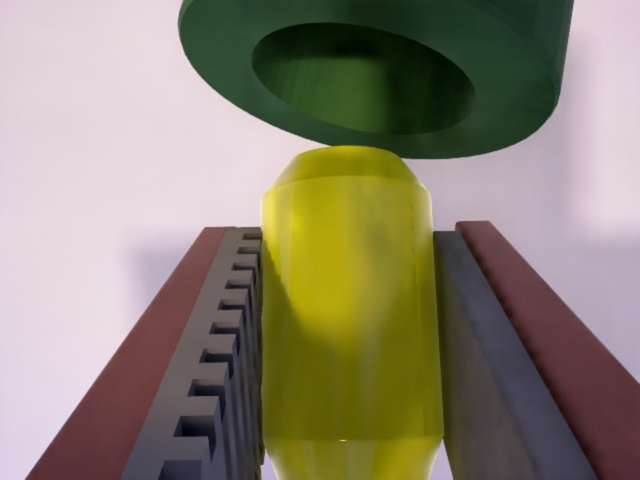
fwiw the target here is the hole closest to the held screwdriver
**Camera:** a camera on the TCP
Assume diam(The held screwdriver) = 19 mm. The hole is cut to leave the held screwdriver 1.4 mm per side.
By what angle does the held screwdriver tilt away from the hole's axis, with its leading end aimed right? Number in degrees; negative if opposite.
-14

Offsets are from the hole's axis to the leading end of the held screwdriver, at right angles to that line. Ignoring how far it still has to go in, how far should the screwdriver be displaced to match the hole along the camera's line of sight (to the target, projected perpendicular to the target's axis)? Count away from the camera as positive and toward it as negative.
-12 mm

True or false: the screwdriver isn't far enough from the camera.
False

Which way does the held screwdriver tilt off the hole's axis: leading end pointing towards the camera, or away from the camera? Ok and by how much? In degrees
Away, 1°

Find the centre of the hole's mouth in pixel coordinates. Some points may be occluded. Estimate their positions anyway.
[361, 87]

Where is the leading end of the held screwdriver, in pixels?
[343, 165]

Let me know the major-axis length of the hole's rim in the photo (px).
228 px

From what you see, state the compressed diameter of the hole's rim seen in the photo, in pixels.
103 px

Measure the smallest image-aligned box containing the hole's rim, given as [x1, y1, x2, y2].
[252, 22, 475, 134]

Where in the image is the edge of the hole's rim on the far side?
[352, 129]

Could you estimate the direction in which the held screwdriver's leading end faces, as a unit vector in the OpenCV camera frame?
[-0.03, -0.97, 0.23]

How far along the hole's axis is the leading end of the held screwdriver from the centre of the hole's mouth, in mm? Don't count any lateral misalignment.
4 mm

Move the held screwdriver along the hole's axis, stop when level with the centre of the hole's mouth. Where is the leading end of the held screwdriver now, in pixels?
[350, 132]

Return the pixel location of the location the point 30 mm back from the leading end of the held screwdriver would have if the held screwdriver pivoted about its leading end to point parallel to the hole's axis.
[283, 435]

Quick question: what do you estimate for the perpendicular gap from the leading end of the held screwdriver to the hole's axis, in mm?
12 mm
